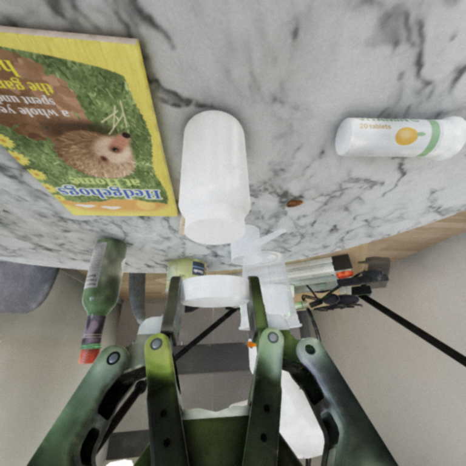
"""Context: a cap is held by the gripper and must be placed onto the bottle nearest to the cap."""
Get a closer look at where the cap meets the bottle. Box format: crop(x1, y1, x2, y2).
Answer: crop(120, 170, 270, 320)
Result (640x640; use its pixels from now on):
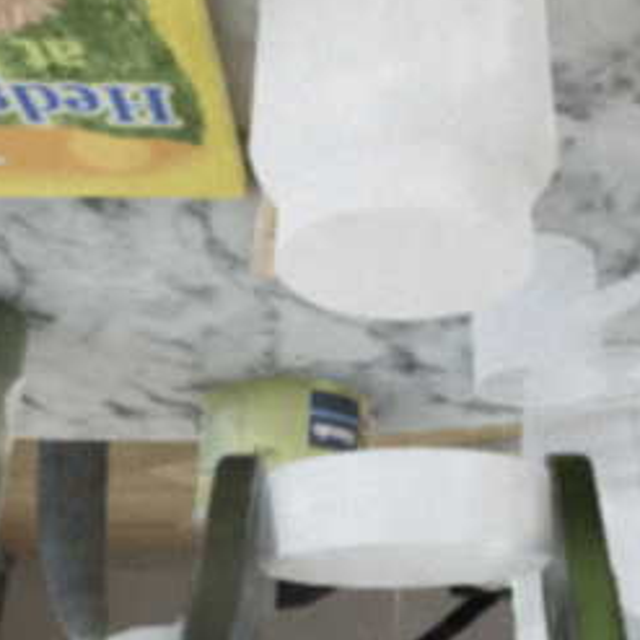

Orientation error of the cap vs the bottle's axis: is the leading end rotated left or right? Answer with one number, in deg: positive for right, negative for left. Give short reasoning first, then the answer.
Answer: Leading end at [408, 485]
10 mm back along its center line: [409, 548]
If it were straight, that would be at [409, 548]
The difference has a component of 0.5 px left
At about 6.4 px/mm, that's 0.5 / 6.4 = 0.1 mm
Its tail end leans asin(0.1 / 10) = 1° that way, so its leading end points right
Answer: 1

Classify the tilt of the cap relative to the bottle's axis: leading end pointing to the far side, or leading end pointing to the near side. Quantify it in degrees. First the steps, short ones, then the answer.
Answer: If it were straight, the cap would be seen about 76° from end-on
It's seen about 77° from end-on
Its tail end leans 77 - 76 = 1° to the far side, so its leading end points to the near side
Answer: near side, 1°

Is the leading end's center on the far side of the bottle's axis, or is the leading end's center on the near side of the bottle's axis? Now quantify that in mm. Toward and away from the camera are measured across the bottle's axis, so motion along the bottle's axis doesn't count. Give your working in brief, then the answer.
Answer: Leading end at [408, 485], bottle at [406, 269]
Gap along the axis ≈ 30.5 mm
Pushed straight on, it lands at [407, 311]
Its miss has a component of 42.1 px to the far side
Scale that way ≈ 2.53 px/mm
Offset = 42.1 / 2.53 = 16.6 mm
Answer: far side, 16.6 mm
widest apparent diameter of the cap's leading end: 295 px
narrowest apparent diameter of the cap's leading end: 66 px
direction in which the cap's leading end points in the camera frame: [-0.03, -0.91, 0.42]
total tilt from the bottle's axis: 1°
